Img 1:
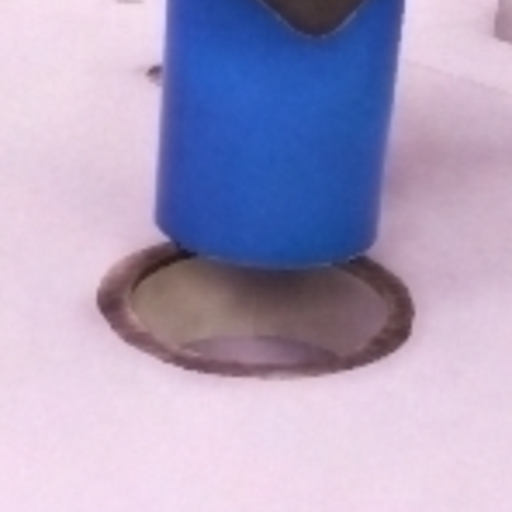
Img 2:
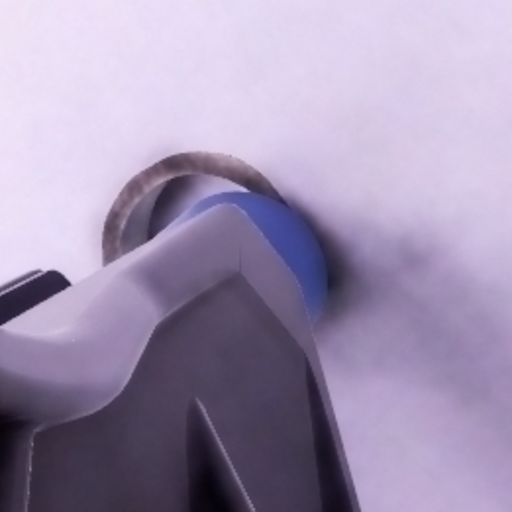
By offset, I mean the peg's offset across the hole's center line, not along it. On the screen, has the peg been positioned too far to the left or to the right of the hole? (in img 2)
It has been positioned too far to the right.
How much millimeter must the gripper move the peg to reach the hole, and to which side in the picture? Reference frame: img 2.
5 mm to the left
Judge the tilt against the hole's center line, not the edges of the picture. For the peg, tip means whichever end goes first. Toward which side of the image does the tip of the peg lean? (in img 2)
Left
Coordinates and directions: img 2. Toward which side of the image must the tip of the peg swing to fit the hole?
Right
